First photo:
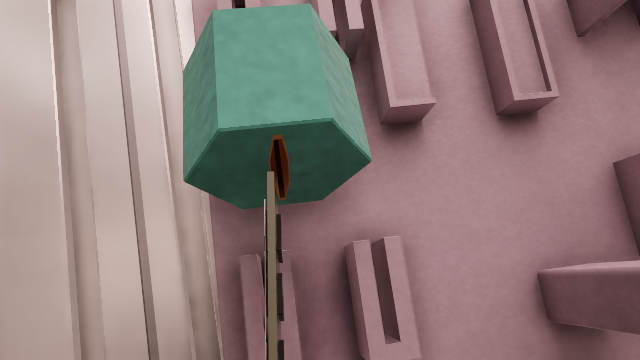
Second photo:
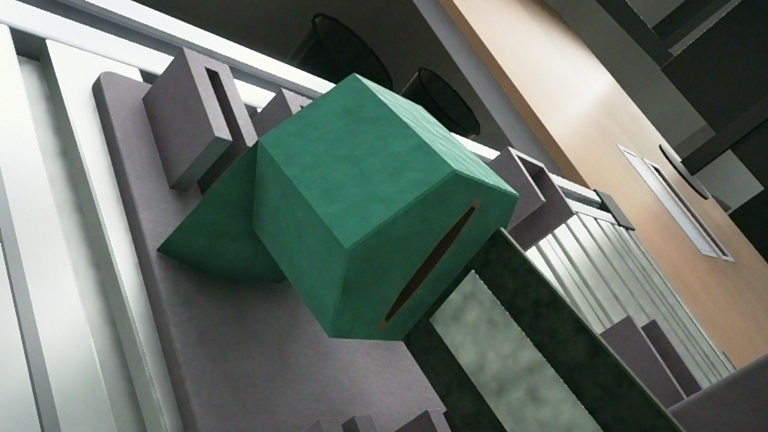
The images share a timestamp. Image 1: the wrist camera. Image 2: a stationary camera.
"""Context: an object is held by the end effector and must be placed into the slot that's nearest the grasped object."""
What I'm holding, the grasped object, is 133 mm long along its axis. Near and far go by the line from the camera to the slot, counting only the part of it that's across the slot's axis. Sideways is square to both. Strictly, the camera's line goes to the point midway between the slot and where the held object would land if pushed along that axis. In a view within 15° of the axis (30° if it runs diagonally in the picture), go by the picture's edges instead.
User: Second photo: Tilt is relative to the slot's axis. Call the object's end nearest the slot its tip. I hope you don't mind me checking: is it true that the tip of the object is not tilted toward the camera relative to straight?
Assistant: Yes
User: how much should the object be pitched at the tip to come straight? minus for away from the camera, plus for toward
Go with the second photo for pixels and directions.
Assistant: +3.7°
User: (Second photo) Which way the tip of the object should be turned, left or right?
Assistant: It should be turned to the left.
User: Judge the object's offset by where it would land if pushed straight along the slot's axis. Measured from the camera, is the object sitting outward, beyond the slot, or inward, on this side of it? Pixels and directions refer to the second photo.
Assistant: Inward
